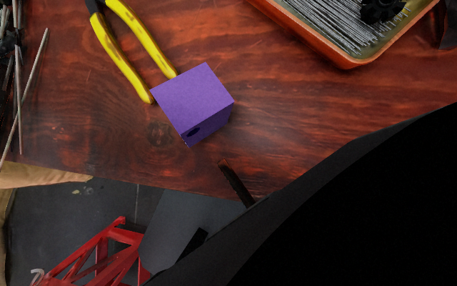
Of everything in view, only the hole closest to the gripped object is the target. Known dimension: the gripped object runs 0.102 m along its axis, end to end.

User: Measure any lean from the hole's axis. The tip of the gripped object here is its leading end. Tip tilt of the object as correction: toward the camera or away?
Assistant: As correction, the tip should be tilted 14° toward the camera.
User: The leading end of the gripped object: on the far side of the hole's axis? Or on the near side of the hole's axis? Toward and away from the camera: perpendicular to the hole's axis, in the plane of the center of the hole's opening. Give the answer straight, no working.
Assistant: far side
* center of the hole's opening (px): (193, 132)
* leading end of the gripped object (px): (220, 161)
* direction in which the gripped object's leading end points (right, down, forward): [-0.57, -0.75, 0.34]
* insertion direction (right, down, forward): [-0.58, -0.81, 0.10]
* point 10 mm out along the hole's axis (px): (201, 143)
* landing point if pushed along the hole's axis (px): (199, 131)
